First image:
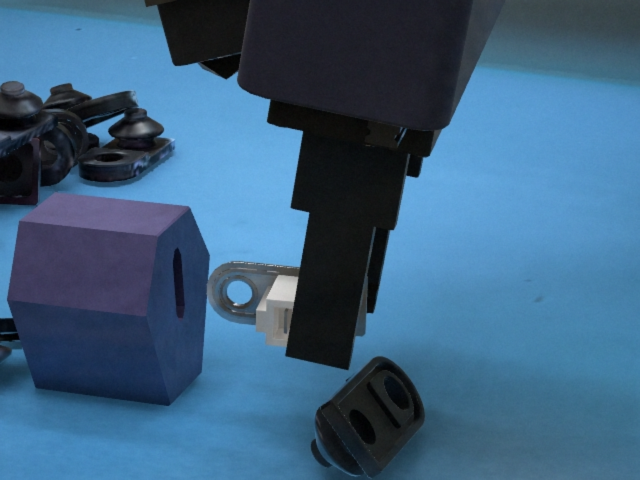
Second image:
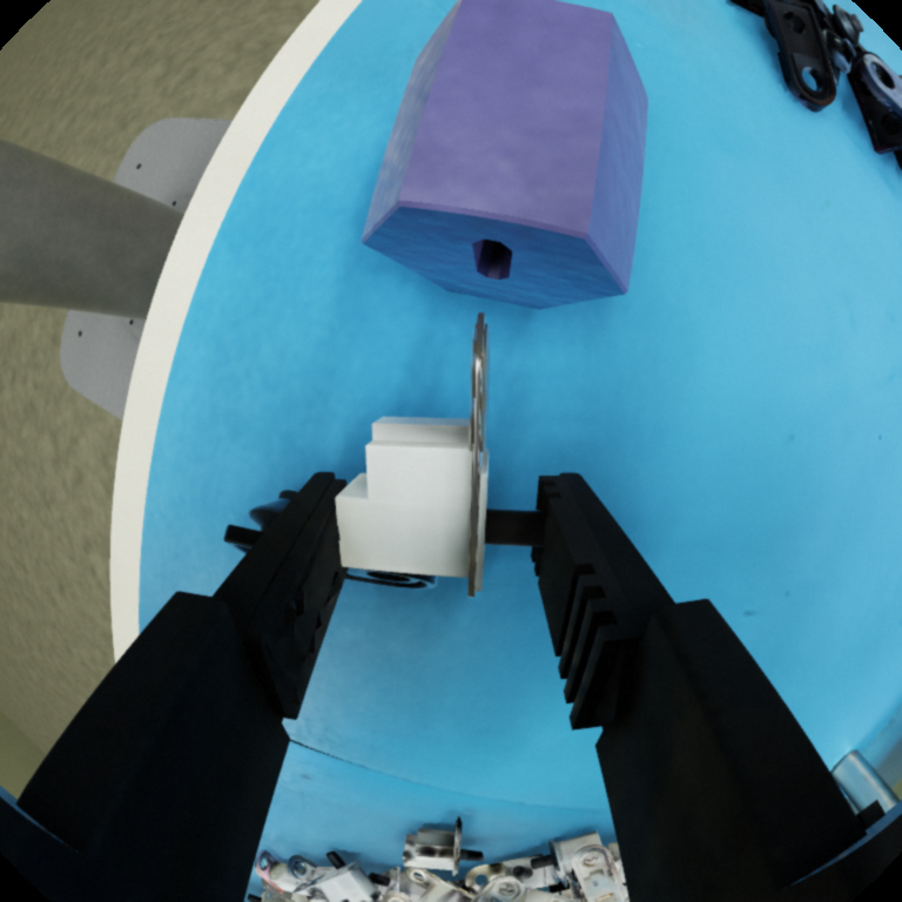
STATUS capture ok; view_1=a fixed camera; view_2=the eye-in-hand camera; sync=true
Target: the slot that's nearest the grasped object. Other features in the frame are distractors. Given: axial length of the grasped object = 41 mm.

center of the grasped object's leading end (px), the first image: (206, 289)
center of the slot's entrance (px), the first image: (178, 284)
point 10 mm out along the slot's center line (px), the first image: (215, 288)
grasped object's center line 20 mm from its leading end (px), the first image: (284, 297)
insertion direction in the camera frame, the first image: [-0.93, -0.10, 0.35]
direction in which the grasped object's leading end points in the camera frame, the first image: [-0.98, -0.10, 0.16]
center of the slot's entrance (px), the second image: (492, 262)
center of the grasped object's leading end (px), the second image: (481, 313)
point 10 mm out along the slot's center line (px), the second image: (479, 328)
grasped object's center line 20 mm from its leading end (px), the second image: (478, 449)
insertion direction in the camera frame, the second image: [0.20, -0.96, -0.19]
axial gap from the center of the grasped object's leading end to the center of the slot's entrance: 7.8 mm
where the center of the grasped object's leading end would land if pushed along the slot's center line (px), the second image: (492, 262)
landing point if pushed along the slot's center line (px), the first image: (178, 285)
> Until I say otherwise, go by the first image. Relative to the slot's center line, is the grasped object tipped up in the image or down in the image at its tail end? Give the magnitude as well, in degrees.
0.6° up
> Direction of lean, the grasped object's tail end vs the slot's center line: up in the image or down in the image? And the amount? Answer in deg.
0.6° up
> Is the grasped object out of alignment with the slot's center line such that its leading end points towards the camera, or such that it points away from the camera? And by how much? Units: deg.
11.1° towards
